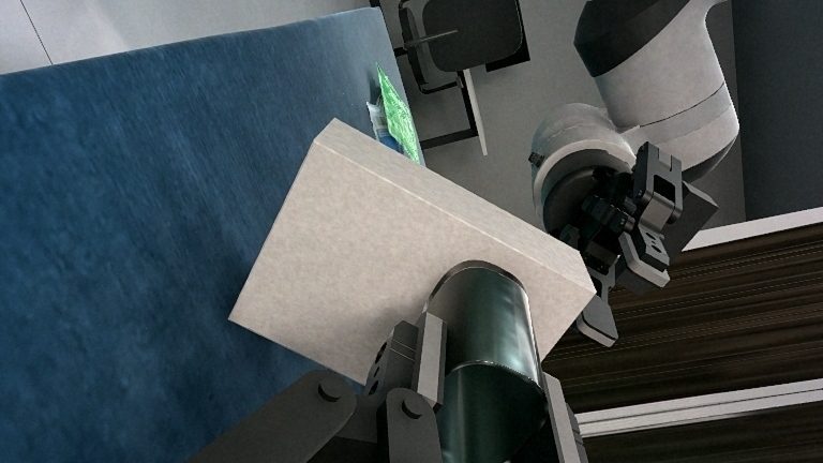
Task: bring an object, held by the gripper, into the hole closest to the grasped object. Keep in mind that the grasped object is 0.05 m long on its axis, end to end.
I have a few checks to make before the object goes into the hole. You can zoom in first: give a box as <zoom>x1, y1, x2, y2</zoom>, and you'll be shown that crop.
<zoom>350, 150, 640, 440</zoom>
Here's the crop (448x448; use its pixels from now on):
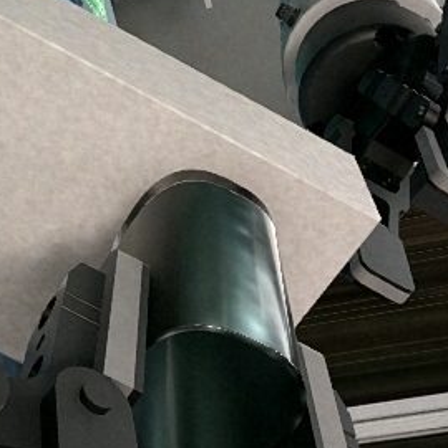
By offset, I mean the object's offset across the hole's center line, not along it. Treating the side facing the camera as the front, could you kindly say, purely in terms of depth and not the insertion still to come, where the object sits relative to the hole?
In front of it
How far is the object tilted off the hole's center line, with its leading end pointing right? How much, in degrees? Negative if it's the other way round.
1
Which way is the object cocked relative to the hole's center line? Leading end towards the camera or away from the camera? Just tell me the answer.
towards
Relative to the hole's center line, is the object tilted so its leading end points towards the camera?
yes
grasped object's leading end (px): [192, 254]
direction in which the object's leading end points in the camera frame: [0.09, -0.42, 0.90]
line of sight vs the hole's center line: 31°
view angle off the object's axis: 33°
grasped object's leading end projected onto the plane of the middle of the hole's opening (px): [191, 228]
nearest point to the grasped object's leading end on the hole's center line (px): [191, 273]
